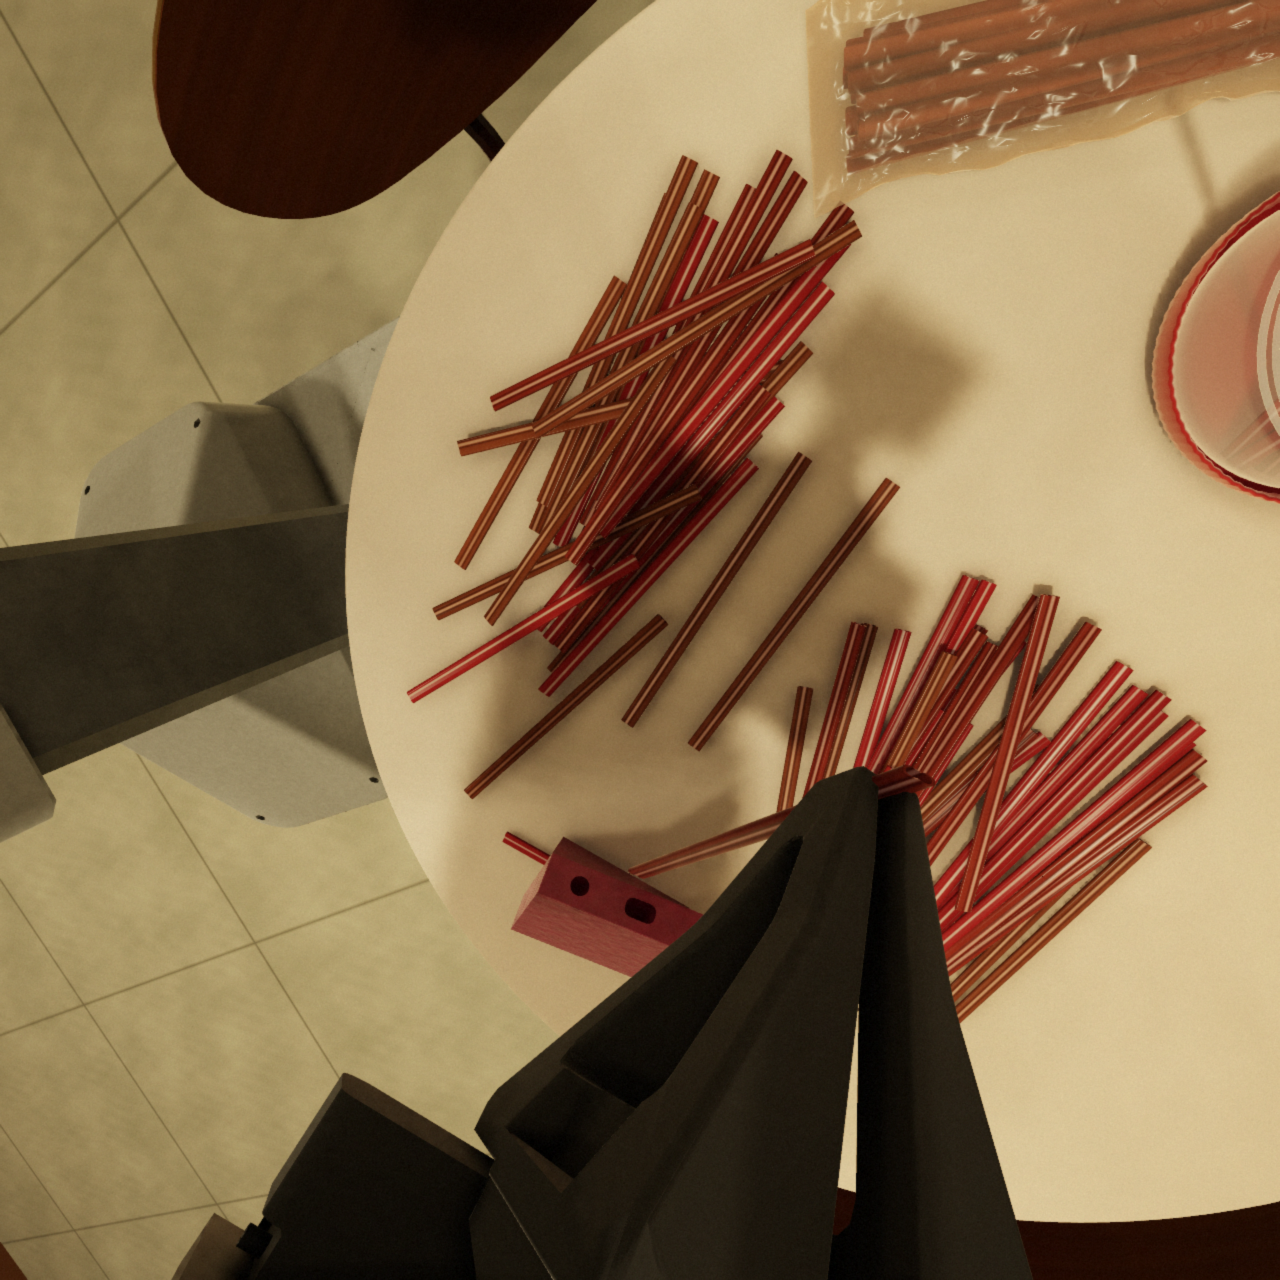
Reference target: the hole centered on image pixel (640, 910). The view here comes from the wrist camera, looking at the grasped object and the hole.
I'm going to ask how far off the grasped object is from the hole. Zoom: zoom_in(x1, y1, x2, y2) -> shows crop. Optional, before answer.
zoom_in(540, 810, 690, 960)
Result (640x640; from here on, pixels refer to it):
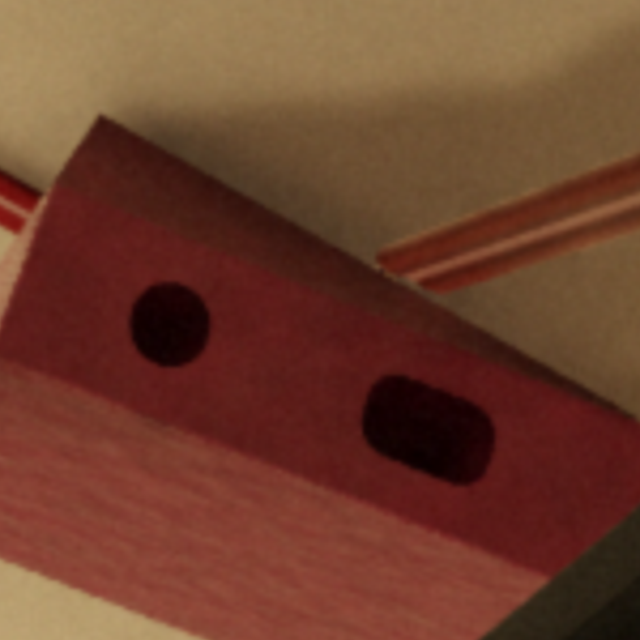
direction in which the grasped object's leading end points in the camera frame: [-0.34, 0.40, 0.85]

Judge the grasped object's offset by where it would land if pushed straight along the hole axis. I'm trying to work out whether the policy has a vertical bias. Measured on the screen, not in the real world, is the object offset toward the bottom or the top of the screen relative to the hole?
Top
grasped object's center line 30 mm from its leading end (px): (575,214)

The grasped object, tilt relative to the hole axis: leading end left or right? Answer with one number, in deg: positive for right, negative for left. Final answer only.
-2.9
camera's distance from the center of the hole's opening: 25.0 cm
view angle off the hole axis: 21.5°
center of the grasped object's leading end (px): (413,270)

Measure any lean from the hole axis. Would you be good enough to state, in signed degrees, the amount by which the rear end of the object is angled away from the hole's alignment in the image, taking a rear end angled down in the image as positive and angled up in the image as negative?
+8.3°

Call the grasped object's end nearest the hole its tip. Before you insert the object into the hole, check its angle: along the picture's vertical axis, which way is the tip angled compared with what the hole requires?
Up

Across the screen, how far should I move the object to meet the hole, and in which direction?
8.2 mm to the right

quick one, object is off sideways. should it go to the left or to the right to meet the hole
to the right
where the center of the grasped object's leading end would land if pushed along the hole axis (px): (327,349)
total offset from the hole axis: 9.8 mm
